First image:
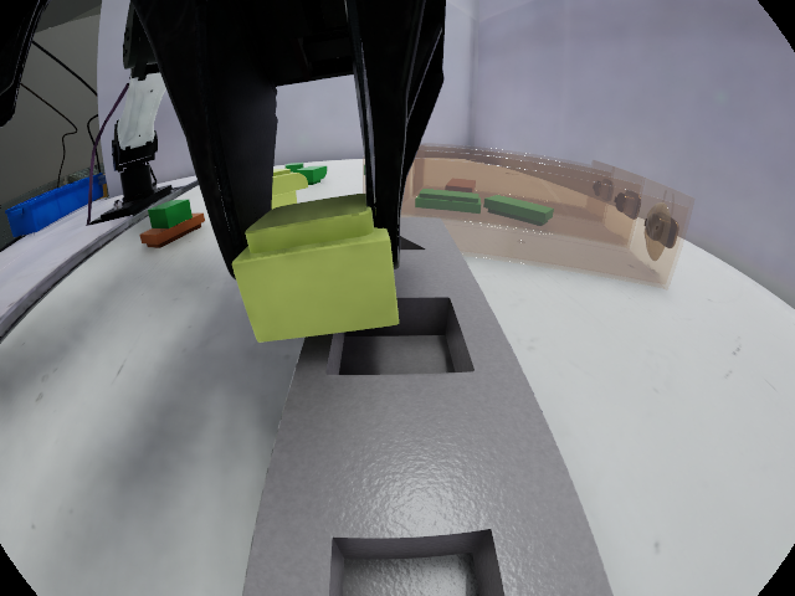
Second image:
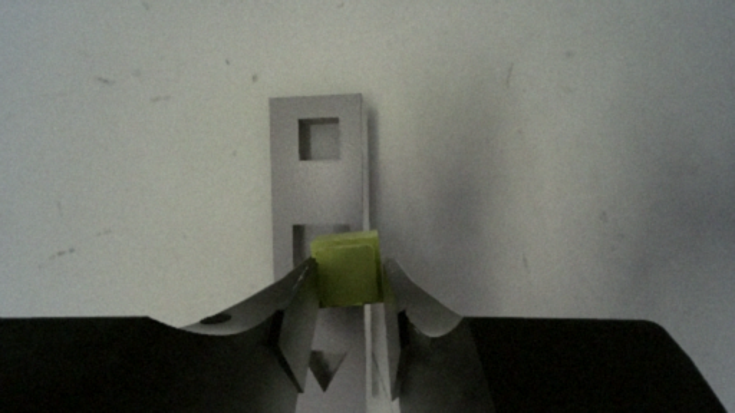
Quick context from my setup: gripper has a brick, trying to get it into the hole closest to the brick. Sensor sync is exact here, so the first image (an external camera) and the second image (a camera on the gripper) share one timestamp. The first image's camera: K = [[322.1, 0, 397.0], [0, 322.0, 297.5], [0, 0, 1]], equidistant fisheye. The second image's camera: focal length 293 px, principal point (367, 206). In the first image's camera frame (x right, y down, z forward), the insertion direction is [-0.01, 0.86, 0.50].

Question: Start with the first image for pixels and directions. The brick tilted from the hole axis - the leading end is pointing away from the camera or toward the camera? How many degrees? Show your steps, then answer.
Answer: If it were straight, the brick would be seen about 60° from end-on
It's seen about 64° from end-on
Its tail end leans 64 - 60 = 4° away from the camera, so its leading end points toward the camera
So: toward, 4 degrees
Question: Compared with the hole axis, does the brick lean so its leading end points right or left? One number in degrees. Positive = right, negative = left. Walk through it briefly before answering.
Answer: Leading end at (330, 300)
20 mm back along its center line: (315, 224)
If it were straight, that would be at (323, 225)
The difference has a component of 8.7 px left
At about 4.28 px/mm, that's 8.7 / 4.28 = 2.0 mm
Its tail end leans asin(2.0 / 20) = 6° that way, so its leading end points right
So: +6
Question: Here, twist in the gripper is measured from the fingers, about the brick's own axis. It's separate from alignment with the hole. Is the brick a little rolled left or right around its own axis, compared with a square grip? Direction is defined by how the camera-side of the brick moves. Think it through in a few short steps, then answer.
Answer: Across its leading end, its midline runs from (272, 308) to (392, 292)
Square in the fingers, that would run from (273, 305) to (392, 294)
So it's rolled about 5° right
So: right
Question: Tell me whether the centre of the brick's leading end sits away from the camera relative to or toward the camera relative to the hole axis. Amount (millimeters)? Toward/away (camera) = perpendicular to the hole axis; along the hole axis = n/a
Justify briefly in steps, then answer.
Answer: The first image: leading end at (330, 300), hole at (397, 329)
The second image: leading end at (349, 262), hole at (321, 253)
Let g be the gap along the axis, d the offset away from the first image's camera, and s the offset to the right in the first image
s ≈ -16.8 mm
In the first image it looks 7.1 mm out along the axis: 0.81 g + 0.58 d + 0.07 s = 7.1
In the second image it looks 12.8 mm across the axis (down is positive): 0.85 d - 0.53 s = 12.8
Solving: g = 6.9 mm, d = 4.6 mm
So: away, 4.6 mm
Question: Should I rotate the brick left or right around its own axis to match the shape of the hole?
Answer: left
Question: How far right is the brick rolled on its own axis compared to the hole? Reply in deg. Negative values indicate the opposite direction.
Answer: +4
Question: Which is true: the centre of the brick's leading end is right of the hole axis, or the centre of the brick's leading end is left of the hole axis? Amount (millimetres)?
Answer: left, 16.8 mm
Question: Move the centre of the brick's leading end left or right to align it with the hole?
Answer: right
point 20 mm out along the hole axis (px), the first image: (399, 257)
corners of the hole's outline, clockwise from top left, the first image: (340, 298), (449, 297), (475, 371), (325, 374)
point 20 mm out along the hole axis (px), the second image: (311, 261)
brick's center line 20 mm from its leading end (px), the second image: (347, 273)
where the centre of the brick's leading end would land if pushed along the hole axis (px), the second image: (351, 259)
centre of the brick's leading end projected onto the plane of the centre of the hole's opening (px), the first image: (333, 323)
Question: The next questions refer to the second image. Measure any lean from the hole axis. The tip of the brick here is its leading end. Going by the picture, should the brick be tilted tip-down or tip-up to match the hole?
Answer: tip-down
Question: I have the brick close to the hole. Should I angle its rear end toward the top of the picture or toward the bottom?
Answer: Top
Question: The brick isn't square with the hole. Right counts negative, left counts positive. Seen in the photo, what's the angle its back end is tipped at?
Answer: -6°
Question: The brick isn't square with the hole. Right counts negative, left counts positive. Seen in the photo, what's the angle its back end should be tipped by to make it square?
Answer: 6°
